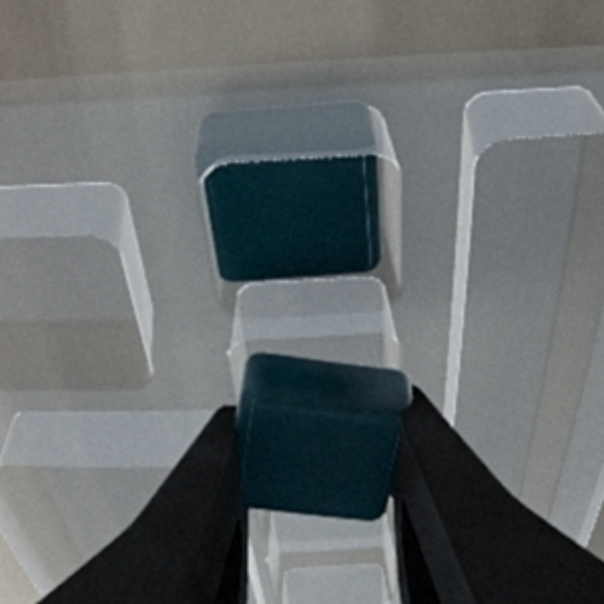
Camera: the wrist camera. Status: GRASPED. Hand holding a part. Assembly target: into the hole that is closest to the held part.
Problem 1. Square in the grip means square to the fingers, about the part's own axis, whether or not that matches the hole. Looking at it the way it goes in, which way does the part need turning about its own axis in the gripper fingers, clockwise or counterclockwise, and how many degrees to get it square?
9° counterclockwise
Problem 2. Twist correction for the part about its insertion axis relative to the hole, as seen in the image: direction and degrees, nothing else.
counterclockwise 11°
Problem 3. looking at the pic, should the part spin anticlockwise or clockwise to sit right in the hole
anticlockwise
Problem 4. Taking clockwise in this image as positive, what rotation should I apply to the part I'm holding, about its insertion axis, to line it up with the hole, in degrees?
-11°
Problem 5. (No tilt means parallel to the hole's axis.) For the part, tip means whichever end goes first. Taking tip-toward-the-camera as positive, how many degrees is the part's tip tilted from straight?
-10 degrees
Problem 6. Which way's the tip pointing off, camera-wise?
Away from the camera.
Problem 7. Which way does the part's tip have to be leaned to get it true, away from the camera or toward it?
Toward
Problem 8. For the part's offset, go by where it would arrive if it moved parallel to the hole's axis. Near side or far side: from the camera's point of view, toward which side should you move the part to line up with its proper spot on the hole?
Far side
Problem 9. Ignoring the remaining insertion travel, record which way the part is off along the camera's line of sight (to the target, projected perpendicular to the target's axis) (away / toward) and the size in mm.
Toward, 2.7 mm
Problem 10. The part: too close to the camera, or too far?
Too close
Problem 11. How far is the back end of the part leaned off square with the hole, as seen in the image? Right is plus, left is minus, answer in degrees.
-3°
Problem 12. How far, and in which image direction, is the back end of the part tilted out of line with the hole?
3° to the left
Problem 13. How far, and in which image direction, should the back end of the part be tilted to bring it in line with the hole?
3° to the right
